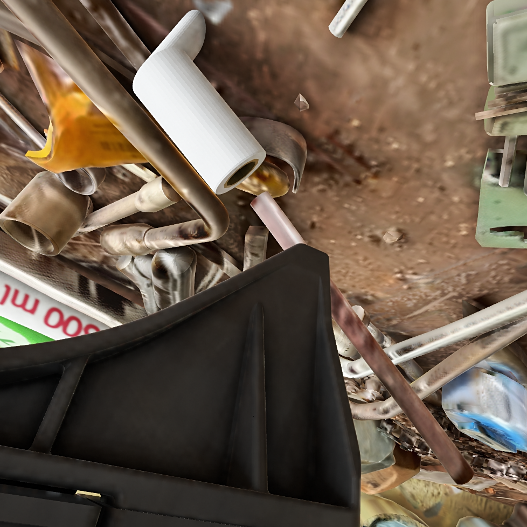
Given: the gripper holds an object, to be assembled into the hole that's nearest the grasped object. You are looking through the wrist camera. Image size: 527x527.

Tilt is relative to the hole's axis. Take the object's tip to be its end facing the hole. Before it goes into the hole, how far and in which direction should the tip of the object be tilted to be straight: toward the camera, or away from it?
3° toward the camera
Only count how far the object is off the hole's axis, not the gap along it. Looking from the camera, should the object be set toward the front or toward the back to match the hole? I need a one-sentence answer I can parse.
It should be set toward the front.
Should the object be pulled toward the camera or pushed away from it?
pulled
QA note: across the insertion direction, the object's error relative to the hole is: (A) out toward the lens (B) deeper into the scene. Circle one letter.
B
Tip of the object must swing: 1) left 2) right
1
